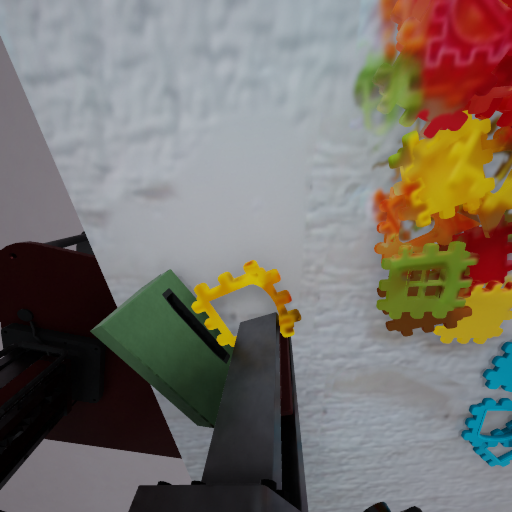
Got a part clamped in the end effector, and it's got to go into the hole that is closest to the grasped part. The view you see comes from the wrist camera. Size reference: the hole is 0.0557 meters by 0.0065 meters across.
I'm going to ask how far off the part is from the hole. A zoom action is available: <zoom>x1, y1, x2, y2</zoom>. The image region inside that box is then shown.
<zoom>100, 200, 330, 430</zoom>
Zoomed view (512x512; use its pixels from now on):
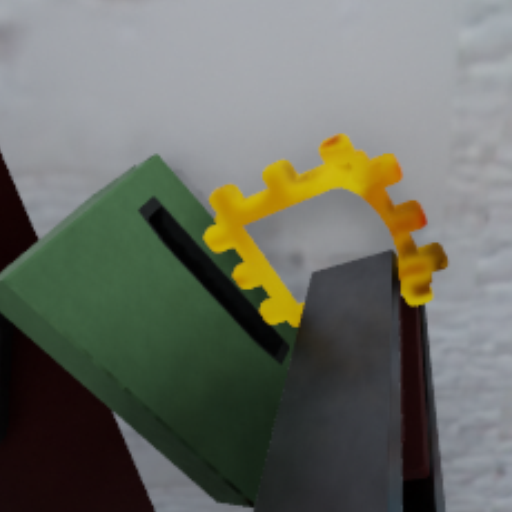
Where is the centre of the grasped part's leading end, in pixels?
(237, 280)
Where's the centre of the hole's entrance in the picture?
(219, 286)
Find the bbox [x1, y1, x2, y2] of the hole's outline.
[148, 207, 282, 354]
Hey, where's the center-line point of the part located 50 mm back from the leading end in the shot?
(407, 215)
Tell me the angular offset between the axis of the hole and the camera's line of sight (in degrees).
37°
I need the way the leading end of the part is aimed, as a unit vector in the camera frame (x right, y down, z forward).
[-0.89, 0.40, 0.23]
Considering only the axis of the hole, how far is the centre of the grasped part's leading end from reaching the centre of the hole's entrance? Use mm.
8.5 mm
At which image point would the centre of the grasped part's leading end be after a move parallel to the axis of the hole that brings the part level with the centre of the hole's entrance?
(218, 285)
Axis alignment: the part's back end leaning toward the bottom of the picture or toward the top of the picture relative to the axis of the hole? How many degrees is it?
up, 5°
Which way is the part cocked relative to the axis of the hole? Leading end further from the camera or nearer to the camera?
nearer
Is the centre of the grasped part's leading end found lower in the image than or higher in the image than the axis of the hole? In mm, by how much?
higher, 0.3 mm
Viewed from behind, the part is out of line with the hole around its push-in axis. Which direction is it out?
Counterclockwise
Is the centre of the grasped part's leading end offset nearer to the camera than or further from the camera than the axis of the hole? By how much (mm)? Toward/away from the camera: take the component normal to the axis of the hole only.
nearer, 0.3 mm
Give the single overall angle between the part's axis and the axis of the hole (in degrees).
19°
